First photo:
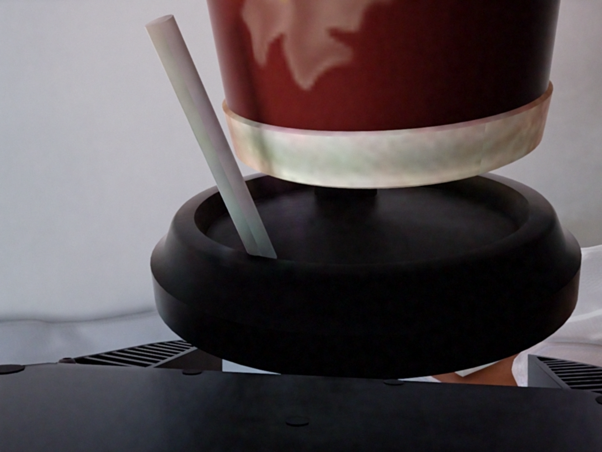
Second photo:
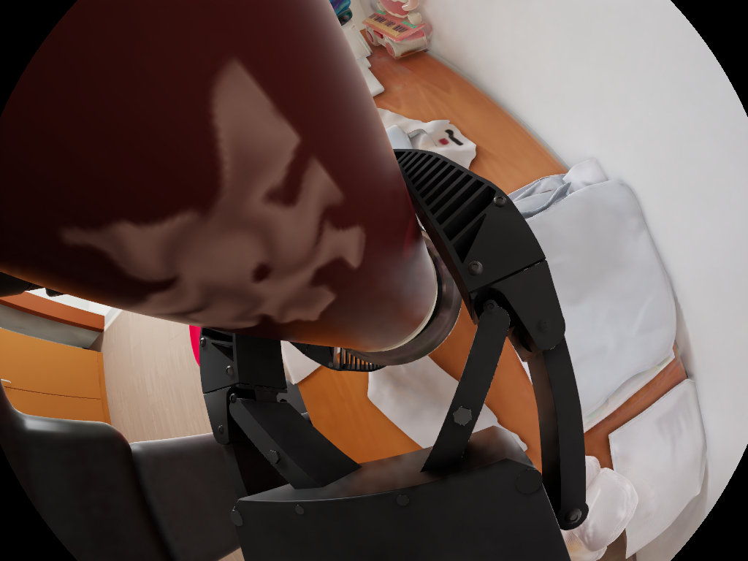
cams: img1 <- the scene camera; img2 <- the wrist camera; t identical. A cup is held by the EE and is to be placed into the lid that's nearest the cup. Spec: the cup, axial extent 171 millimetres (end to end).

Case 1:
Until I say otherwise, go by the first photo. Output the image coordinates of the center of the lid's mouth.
(358, 204)

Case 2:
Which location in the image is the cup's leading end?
(383, 134)

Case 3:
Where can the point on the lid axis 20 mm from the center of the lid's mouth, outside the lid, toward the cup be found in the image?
(356, 113)

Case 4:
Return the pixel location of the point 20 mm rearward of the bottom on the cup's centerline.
(380, 38)

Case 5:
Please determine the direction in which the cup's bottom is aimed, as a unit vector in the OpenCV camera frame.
[0.08, 0.91, 0.42]

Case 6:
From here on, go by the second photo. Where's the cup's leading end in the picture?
(379, 292)

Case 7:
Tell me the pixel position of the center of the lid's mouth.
(386, 288)

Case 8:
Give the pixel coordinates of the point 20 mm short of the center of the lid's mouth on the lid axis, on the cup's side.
(376, 279)

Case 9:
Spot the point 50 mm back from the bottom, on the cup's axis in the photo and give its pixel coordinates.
(334, 256)

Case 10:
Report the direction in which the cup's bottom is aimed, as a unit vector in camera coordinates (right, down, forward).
[0.36, 0.32, 0.88]

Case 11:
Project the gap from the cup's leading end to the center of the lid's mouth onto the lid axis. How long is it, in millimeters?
14.9 mm

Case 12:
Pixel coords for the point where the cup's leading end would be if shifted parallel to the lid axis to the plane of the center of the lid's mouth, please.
(385, 298)

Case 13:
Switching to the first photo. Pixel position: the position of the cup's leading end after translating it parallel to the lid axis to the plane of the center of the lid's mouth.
(384, 201)

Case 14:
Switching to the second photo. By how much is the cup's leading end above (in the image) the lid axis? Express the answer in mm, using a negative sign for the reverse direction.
-6.0

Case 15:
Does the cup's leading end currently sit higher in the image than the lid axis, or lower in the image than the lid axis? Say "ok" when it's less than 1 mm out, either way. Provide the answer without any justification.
Lower

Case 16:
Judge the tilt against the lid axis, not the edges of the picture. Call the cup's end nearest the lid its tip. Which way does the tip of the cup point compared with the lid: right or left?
Right

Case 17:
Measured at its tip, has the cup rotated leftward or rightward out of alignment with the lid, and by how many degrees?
Rightward, 4.5°

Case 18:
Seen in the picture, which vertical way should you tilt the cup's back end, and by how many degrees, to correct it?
Down, 2.9°

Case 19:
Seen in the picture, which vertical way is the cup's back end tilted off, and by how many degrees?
Up, 2.9°
